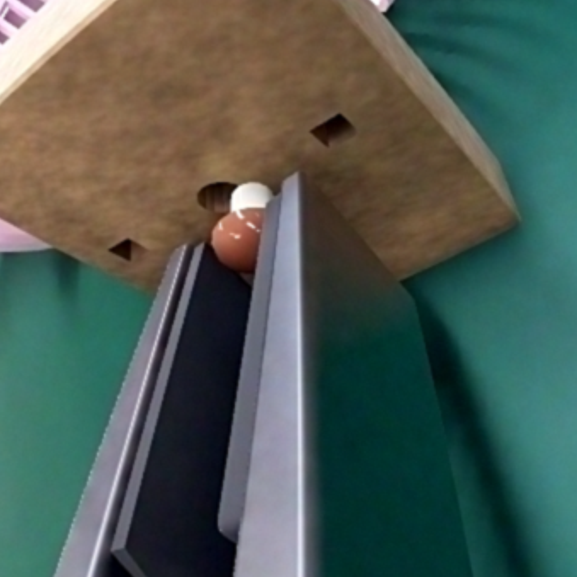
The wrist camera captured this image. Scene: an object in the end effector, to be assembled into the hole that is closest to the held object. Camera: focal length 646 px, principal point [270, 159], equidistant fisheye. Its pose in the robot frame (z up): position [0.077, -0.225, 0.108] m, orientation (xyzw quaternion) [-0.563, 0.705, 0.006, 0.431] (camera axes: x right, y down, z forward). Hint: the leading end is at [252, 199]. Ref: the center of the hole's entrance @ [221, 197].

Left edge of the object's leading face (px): [230, 200]
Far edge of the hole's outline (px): [222, 212]
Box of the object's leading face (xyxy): [231, 182, 273, 215]
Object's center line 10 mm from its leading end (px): [254, 243]
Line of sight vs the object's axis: 40.5 deg
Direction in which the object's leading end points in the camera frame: [-0.05, -0.60, 0.80]
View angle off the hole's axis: 52.0 deg
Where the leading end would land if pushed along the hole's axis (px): [252, 195]
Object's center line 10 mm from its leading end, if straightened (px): [257, 252]

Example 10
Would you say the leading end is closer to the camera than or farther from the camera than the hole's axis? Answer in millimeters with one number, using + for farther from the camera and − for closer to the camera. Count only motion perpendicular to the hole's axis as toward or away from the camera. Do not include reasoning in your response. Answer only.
0

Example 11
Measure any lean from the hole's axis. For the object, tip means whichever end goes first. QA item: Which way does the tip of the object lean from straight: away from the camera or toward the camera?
The tip leans 11.9° away from the camera.

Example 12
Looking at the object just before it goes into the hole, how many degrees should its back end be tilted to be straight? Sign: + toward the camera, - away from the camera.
-11.9°

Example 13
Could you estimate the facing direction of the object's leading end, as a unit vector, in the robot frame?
[0.96, 0.21, -0.18]

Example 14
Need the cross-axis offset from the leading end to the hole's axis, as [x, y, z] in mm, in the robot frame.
[-0.5, 3.9, 2.9]

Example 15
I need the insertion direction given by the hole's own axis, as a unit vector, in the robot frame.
[0.99, 0.12, 0.00]

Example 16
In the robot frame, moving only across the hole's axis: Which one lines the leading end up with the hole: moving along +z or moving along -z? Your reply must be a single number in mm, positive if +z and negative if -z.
+3
